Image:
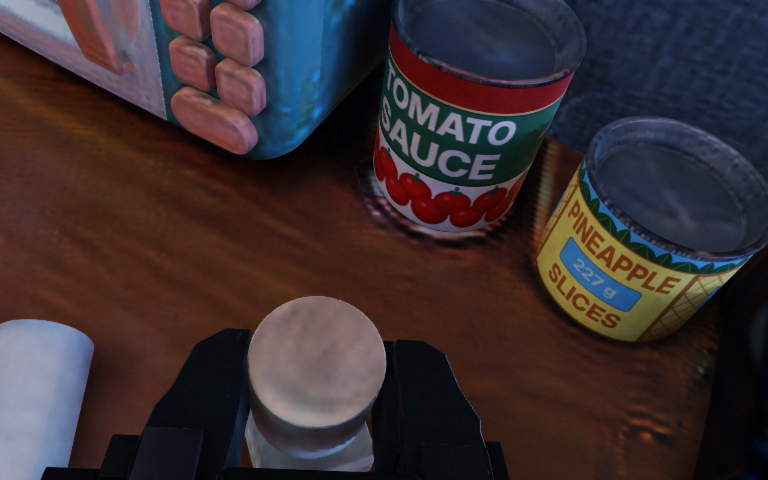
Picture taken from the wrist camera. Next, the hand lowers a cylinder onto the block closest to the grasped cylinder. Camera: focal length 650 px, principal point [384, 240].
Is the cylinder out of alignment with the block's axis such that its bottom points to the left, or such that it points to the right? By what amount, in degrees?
1° left
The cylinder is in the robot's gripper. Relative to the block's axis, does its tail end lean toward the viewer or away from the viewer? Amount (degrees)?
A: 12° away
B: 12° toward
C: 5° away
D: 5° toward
D
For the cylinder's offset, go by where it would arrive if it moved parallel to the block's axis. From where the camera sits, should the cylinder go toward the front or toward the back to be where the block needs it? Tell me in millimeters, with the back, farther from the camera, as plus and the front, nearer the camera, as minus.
+2.0 mm
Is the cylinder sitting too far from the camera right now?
No
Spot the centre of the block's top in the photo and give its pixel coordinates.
[308, 421]
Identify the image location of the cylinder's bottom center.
[310, 398]
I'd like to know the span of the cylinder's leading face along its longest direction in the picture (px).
119
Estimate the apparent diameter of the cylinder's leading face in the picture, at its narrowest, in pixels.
116
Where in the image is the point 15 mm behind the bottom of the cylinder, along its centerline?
[314, 379]
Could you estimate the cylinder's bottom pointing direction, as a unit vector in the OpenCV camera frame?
[-0.15, 0.50, 0.85]
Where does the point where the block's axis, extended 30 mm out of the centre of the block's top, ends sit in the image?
[313, 377]
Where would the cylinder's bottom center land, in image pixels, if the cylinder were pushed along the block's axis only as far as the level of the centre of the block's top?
[307, 428]
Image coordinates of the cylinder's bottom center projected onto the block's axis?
[311, 391]
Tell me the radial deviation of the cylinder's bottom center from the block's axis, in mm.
2.0
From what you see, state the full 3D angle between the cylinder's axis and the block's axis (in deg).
6
